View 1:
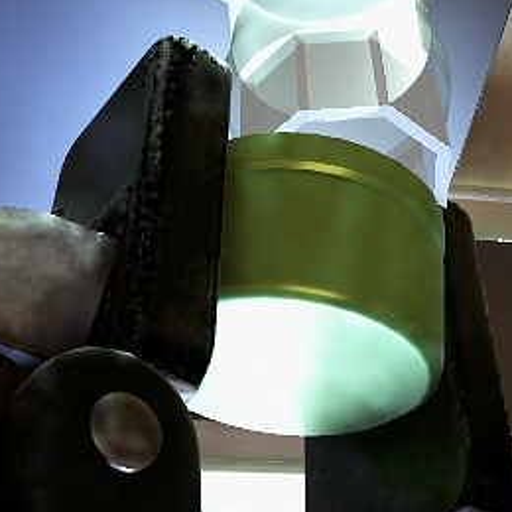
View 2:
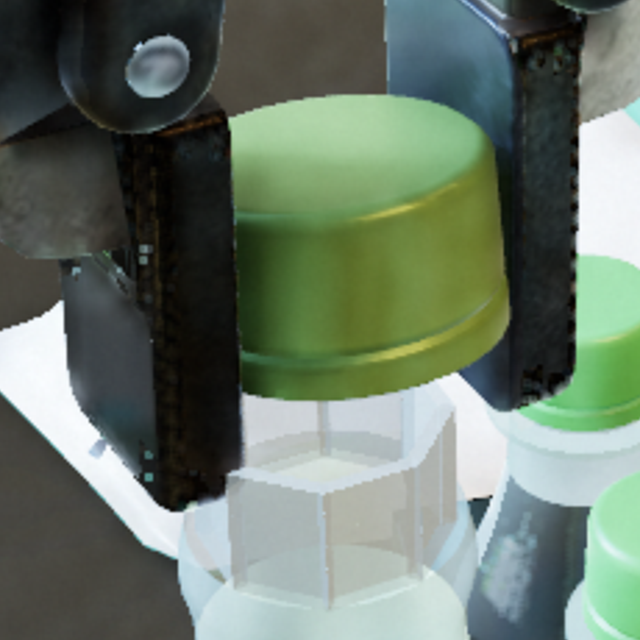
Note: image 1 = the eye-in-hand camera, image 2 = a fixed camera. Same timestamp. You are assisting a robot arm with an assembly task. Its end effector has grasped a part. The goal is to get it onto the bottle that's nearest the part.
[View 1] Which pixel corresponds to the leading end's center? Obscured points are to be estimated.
(301, 224)
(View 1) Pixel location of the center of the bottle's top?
(345, 186)
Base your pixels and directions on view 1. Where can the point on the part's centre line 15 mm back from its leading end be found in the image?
(285, 363)
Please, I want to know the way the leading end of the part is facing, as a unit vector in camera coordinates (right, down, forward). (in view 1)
[0.08, -0.78, 0.62]
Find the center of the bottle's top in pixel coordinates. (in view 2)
(321, 410)
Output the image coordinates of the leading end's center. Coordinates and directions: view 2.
(347, 328)
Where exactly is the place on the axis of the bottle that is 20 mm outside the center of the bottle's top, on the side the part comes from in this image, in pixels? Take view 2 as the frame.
(311, 210)
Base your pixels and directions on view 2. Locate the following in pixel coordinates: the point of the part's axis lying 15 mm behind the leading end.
(328, 163)
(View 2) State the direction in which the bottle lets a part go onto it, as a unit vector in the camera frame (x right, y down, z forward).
[0.00, 0.83, 0.56]
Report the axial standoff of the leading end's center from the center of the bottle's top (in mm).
5.5 mm
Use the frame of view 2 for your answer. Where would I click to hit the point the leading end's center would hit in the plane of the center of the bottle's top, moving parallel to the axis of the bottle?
(349, 381)
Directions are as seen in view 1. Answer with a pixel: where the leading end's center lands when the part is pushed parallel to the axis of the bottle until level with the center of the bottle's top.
(299, 184)
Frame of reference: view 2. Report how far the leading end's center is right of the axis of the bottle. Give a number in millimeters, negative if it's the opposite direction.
+2.5
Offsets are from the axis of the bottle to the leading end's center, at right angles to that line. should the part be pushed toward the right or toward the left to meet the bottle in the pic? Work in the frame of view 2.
toward the left
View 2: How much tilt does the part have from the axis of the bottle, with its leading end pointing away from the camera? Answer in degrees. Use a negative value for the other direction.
-10
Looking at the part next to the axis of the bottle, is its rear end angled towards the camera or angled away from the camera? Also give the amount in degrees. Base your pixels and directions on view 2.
away, 10°
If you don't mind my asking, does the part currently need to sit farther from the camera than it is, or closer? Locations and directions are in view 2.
closer
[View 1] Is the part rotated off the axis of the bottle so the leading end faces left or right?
right
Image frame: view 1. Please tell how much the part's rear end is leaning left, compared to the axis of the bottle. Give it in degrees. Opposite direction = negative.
+8
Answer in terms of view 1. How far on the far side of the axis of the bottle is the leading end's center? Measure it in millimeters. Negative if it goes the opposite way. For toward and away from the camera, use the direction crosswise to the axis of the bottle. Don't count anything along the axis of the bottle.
-0.8
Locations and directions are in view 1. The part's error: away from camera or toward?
Toward the camera.
